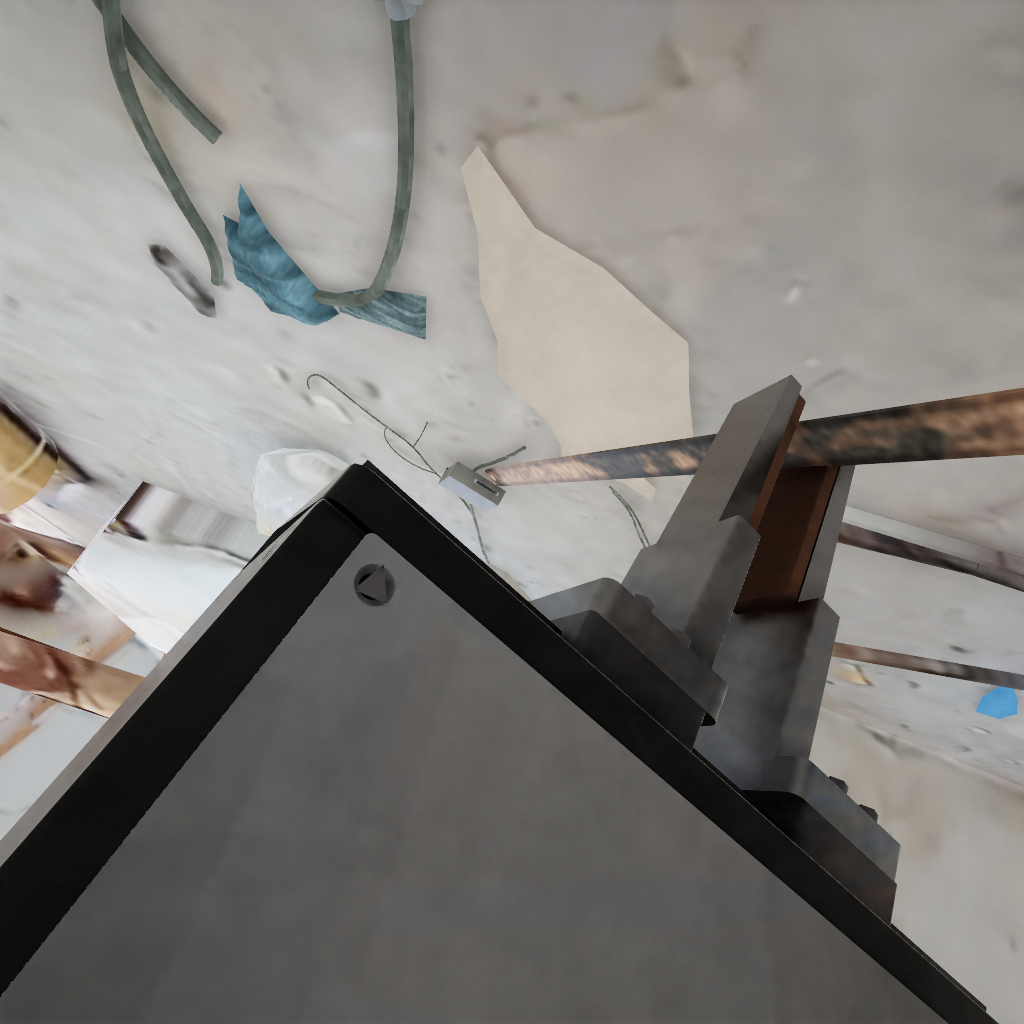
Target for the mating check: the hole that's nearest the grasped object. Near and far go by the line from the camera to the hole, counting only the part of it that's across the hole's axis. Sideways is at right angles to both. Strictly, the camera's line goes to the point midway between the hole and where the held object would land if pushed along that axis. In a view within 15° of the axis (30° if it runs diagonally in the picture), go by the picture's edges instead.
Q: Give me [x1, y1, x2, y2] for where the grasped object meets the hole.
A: [440, 430, 540, 530]
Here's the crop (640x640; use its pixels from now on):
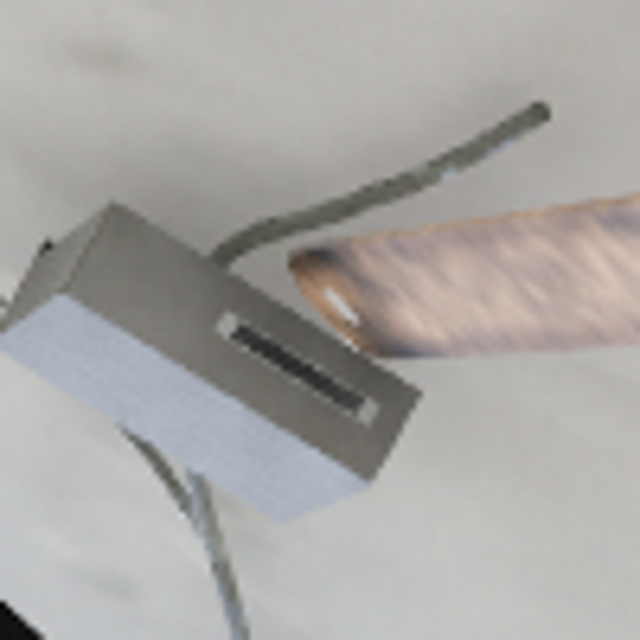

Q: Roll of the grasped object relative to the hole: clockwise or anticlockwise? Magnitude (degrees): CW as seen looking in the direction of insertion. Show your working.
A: Across its leading end, its midline runs from (290, 270) to (351, 339)
Matched to the hole, that would run from (282, 280) to (358, 330)
So it's rolled about 16° clockwise
Answer: 16° clockwise

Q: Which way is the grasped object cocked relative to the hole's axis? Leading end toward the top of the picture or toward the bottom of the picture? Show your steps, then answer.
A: Leading end at (320, 305)
50 mm back along its center line: (514, 285)
If it were straight, that would be at (510, 198)
The difference has a component of 78.4 px toward the bottom of the picture
At about 13.67 px/mm, that's 78.4 / 13.67 = 5.7 mm
Its back end leans asin(5.7 / 50) = 7° that way, so its leading end points toward the top of the picture
Answer: Up

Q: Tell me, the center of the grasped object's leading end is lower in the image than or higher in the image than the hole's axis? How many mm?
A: 3.7 mm higher

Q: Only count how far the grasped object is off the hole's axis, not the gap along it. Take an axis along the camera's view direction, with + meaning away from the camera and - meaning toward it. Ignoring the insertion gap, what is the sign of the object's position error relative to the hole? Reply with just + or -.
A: +

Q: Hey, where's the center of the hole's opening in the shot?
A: (298, 368)

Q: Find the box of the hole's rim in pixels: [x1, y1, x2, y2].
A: [229, 320, 365, 416]

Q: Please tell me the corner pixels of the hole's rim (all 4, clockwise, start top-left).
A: (239, 320), (365, 399), (356, 416), (229, 337)

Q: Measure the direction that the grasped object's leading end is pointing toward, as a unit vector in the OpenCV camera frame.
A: [-0.31, -0.02, 0.95]

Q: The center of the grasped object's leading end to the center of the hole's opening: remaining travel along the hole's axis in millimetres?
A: 2.9 mm

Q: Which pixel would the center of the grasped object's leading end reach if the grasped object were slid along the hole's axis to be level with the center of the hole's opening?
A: (311, 310)

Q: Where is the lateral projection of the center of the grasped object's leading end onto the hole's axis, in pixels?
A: (307, 363)
